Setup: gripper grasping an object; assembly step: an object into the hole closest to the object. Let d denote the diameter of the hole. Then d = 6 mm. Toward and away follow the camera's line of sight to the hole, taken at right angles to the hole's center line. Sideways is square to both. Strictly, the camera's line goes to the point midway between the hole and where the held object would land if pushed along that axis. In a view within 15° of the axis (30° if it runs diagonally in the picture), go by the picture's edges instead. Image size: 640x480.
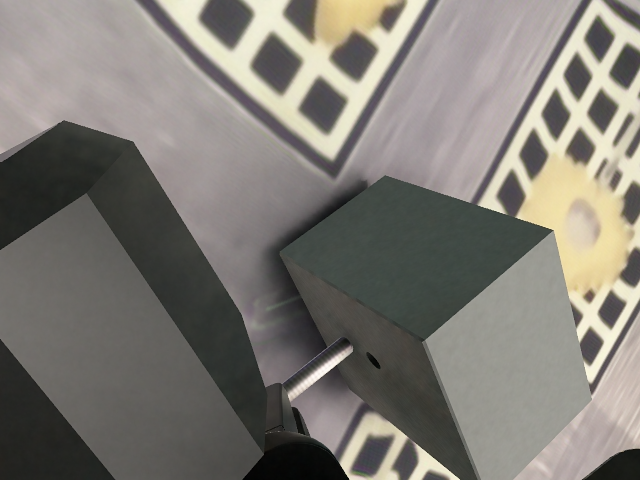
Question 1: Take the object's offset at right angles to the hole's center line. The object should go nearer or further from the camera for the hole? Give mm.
Nearer, 3.7 mm.

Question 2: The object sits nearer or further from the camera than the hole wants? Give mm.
Further, 3.7 mm.

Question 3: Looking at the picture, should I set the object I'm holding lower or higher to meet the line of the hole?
lower

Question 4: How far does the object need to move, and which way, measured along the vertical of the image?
8.3 mm toward the bottom

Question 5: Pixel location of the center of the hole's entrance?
(373, 360)

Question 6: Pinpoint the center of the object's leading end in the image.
(348, 342)

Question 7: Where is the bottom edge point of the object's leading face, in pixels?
(354, 350)

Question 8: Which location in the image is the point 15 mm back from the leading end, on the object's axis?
(308, 374)

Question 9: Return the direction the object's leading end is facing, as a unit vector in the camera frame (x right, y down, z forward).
[0.77, -0.56, 0.30]

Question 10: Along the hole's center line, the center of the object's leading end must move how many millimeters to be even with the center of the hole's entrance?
1.4 mm

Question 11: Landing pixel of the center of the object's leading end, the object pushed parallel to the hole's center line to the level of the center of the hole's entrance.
(352, 339)

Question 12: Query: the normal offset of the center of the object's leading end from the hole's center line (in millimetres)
9.1
